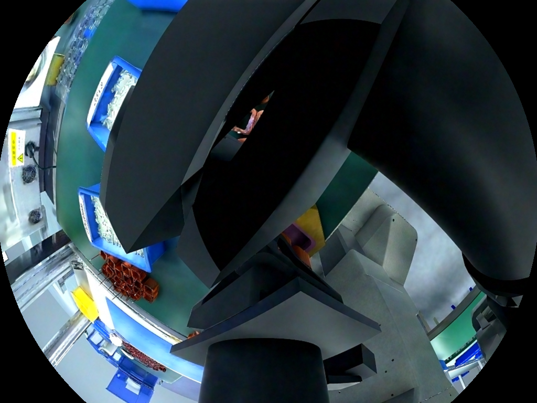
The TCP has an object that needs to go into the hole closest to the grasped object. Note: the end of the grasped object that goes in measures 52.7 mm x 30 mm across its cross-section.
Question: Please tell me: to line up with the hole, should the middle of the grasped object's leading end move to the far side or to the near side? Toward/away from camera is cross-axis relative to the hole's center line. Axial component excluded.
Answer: far side

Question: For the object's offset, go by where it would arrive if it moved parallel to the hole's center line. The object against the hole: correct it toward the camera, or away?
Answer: away

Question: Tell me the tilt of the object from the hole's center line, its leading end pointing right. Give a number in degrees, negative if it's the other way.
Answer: -4
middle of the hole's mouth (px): [288, 237]
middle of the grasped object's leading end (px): [283, 251]
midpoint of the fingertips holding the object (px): [265, 244]
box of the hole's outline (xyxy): [261, 213, 313, 258]
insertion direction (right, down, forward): [0.10, -0.32, 0.94]
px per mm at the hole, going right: 0.9
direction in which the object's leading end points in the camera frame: [0.03, -0.37, 0.93]
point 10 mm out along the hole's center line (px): [288, 241]
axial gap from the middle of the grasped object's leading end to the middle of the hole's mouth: 32.7 mm
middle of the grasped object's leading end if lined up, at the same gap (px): [288, 253]
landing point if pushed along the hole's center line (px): [284, 235]
